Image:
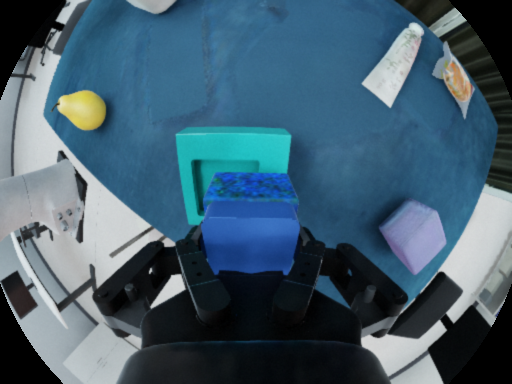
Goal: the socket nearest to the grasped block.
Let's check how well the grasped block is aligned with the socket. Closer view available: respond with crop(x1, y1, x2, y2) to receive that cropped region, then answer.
crop(160, 100, 350, 290)
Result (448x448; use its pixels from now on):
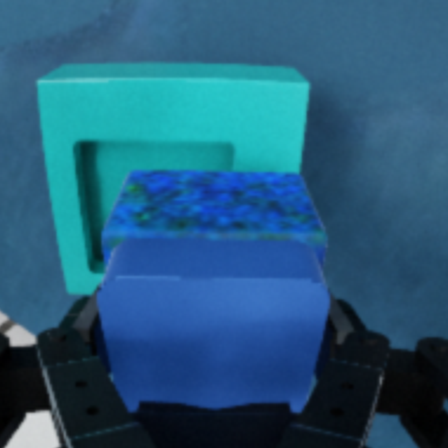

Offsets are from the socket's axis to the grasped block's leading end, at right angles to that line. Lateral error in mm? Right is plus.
25 mm

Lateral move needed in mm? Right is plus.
-25 mm

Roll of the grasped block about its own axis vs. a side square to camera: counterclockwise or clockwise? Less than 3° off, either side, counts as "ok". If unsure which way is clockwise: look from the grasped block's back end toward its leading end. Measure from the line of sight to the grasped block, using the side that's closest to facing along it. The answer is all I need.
ok

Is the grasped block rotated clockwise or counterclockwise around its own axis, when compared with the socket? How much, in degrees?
Counterclockwise, 0.8°

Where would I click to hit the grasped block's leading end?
[213, 246]

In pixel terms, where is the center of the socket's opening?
[154, 213]

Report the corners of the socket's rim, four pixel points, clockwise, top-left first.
[72, 140], [236, 142], [228, 277], [89, 273]

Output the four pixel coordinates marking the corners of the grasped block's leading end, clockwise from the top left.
[125, 169], [304, 172], [286, 309], [138, 307]

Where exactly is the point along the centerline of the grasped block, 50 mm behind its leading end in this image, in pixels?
[213, 336]

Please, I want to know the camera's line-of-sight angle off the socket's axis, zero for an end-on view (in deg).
29.8°

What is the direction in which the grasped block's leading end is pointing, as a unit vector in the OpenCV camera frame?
[-0.02, -0.48, 0.88]

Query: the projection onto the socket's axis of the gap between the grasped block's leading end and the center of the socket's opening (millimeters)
17 mm

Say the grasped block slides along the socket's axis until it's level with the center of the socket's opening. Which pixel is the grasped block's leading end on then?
[213, 224]

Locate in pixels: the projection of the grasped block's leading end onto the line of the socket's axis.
[149, 235]

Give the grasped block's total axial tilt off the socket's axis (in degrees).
1.1°
